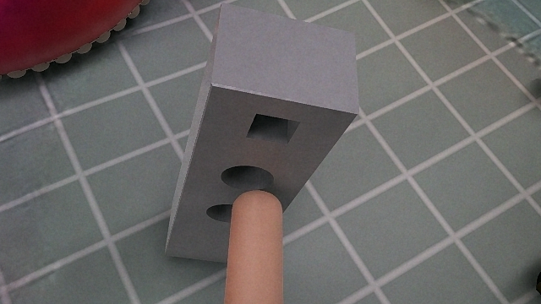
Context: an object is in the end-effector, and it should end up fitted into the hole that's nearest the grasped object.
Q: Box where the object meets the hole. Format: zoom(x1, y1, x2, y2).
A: zoom(160, 84, 380, 304)
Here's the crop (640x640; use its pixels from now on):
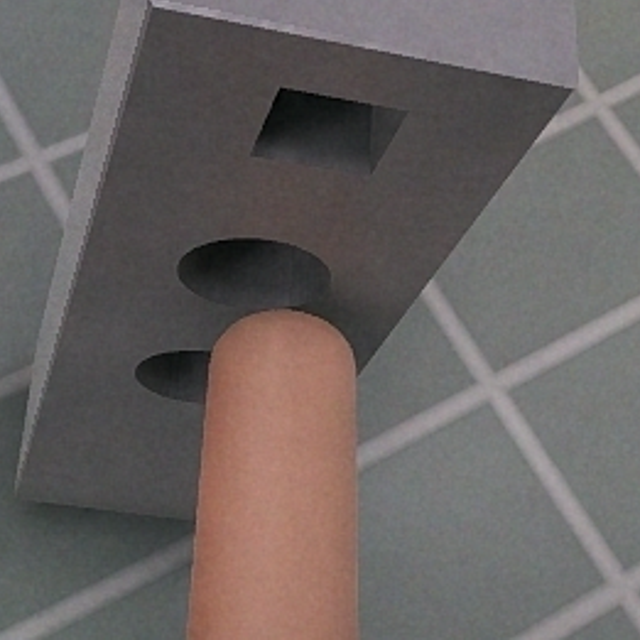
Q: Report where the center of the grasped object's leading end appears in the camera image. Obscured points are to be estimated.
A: x=283, y=344
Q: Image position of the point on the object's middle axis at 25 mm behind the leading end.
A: x=276, y=537
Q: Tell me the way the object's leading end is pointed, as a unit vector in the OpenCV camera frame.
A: [0.01, -0.67, 0.74]
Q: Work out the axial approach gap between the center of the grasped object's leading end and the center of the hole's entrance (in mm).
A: 4.1 mm
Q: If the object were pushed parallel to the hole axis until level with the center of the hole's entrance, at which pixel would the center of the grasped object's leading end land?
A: x=285, y=310
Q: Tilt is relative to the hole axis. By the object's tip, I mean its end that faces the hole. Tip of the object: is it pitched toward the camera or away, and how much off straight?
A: Away, 17°
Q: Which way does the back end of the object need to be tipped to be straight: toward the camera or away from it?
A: The back end needs to be tipped away from the camera.
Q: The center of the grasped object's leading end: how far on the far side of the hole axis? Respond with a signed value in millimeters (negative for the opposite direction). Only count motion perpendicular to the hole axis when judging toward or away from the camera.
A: 7.9
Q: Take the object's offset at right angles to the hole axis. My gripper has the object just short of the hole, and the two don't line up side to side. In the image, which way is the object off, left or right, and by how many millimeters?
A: Right, 3.6 mm
